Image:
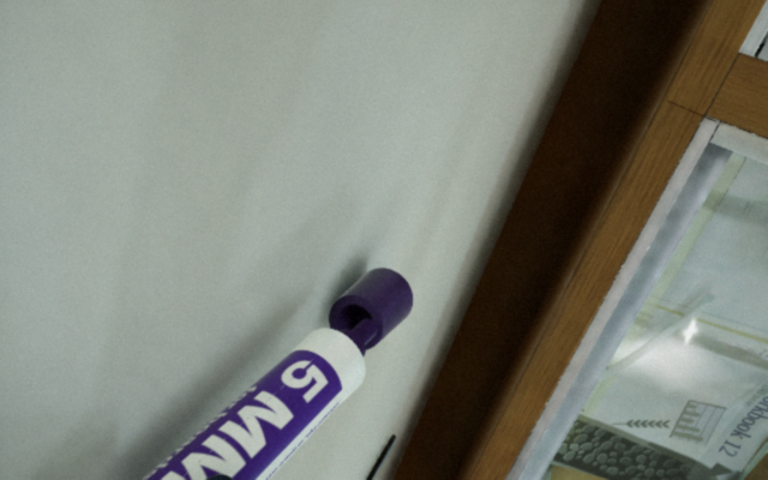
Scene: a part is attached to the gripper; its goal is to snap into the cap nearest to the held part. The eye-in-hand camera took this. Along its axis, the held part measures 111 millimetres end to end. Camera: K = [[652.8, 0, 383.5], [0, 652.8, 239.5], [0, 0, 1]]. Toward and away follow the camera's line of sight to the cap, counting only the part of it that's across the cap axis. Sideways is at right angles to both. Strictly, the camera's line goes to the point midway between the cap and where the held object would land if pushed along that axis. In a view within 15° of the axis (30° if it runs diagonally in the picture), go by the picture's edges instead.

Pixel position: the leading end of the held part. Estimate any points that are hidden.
[372, 323]

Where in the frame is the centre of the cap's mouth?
[355, 323]

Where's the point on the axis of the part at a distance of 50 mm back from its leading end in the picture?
[254, 436]

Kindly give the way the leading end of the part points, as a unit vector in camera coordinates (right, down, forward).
[0.46, -0.35, 0.82]

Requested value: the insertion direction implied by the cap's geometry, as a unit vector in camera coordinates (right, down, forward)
[0.35, -0.24, 0.90]

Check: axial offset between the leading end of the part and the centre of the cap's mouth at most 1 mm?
no

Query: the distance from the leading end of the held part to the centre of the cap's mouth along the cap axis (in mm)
7.9 mm

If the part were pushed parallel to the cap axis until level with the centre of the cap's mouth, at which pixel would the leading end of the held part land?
[383, 313]

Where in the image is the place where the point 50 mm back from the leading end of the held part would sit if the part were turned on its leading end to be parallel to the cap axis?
[278, 416]

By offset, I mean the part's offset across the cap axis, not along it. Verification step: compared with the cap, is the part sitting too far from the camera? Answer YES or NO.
NO

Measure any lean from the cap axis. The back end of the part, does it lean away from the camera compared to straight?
Yes

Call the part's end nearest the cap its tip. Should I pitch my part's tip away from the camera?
Yes.
